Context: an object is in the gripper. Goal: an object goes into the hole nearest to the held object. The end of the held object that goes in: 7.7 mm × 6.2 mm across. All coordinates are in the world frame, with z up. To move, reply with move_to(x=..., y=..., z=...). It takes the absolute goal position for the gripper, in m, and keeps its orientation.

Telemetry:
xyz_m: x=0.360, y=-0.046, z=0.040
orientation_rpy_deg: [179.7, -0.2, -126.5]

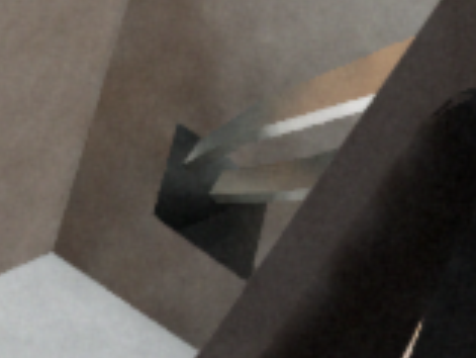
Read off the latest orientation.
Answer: [179.7, -0.2, -126.5]
